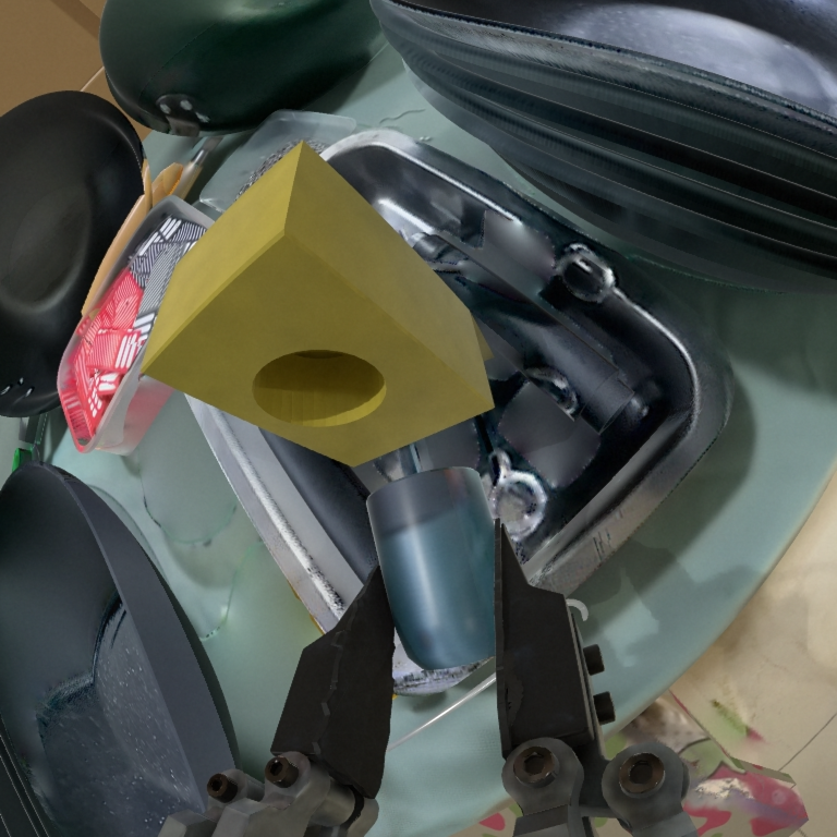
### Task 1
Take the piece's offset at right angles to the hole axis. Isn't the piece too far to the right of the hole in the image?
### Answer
Yes
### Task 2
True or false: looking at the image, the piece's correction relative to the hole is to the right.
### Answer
False
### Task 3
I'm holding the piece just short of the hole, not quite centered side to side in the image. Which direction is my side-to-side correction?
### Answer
Leftward.
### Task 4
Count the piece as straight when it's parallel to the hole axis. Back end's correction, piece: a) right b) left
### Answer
b
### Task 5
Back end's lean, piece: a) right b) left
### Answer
a
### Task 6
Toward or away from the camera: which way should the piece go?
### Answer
Toward the camera
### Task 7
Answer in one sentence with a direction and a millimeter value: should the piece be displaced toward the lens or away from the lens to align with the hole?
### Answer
It should be displaced 11.3 mm toward the lens.
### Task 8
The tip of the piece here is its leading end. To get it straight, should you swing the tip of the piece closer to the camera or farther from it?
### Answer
farther
